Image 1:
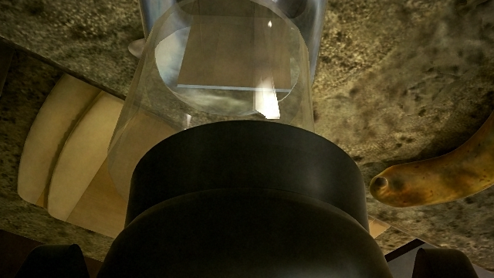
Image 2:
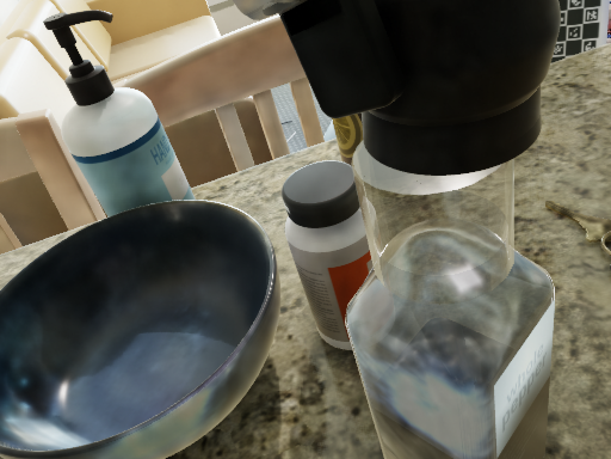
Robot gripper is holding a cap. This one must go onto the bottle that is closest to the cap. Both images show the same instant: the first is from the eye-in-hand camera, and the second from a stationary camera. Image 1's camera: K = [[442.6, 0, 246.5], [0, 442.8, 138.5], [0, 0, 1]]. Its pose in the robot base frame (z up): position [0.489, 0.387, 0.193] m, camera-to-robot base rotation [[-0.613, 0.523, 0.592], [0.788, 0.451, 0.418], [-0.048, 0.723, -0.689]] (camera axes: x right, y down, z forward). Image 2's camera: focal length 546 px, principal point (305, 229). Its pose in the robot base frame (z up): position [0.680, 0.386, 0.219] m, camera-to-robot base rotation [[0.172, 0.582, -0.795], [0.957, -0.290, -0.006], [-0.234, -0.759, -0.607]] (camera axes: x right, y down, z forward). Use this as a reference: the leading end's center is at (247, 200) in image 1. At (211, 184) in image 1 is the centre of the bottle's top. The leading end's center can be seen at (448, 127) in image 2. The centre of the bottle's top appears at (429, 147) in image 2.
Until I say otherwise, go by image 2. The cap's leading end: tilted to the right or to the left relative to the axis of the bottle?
Left
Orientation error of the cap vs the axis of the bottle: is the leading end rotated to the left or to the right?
Left
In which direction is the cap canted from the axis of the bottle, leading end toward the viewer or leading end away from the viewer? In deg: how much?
Toward, 0.8°
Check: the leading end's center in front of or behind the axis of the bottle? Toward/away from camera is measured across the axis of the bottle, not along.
Behind
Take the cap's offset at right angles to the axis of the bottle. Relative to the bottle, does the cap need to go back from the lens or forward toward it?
Forward toward the lens, 5.3 mm.
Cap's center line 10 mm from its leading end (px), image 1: (246, 243)
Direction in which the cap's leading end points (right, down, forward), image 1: [0.02, -0.74, 0.67]
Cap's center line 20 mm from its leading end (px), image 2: (445, 58)
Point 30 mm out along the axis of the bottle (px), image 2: (417, 42)
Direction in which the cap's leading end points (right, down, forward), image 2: [0.20, 0.77, 0.61]
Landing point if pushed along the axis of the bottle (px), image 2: (449, 135)
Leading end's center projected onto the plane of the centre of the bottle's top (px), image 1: (247, 191)
